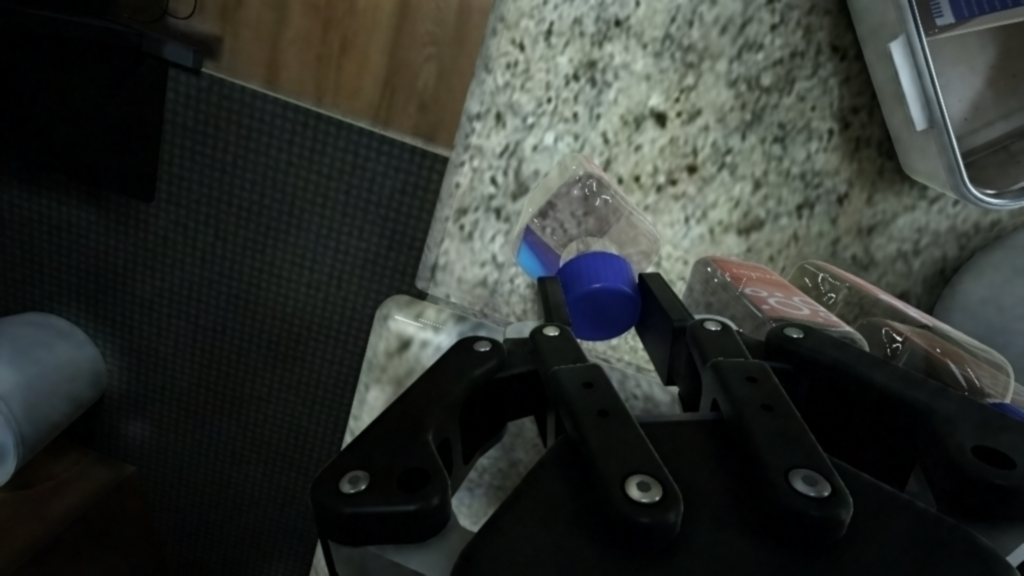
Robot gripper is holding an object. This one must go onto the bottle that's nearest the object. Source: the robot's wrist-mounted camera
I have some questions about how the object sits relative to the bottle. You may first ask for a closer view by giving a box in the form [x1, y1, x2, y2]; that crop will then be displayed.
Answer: [530, 210, 680, 360]
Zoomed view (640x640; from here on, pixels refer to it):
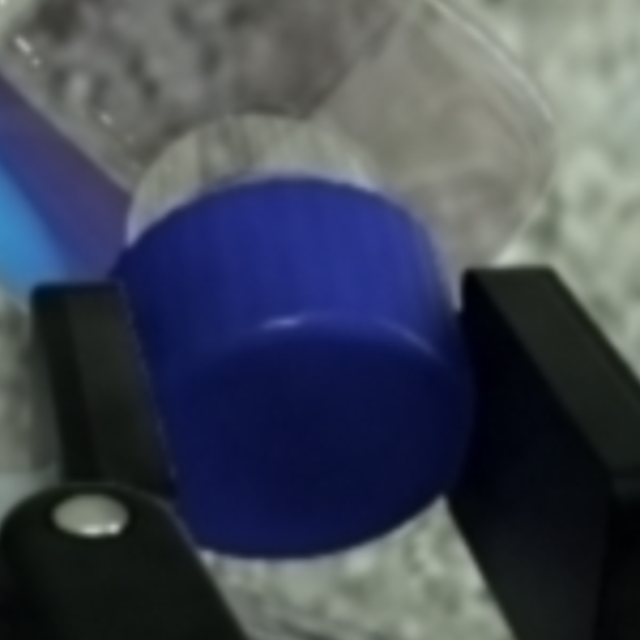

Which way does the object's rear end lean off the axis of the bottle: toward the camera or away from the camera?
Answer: Away

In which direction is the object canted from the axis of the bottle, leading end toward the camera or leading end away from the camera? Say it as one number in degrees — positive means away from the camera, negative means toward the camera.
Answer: -25

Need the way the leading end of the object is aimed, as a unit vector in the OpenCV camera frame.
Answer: [-0.03, -0.70, 0.72]

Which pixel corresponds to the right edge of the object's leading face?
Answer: (447, 274)

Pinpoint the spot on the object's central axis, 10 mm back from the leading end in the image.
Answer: (287, 394)

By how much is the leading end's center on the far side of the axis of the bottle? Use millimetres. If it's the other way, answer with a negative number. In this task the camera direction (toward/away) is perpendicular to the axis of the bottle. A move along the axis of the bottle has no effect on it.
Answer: -3

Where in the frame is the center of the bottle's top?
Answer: (267, 301)

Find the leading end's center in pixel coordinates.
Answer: (270, 312)

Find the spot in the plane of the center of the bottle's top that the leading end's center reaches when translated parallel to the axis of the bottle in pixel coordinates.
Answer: (261, 274)

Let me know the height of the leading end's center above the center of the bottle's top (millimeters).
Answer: 11 mm
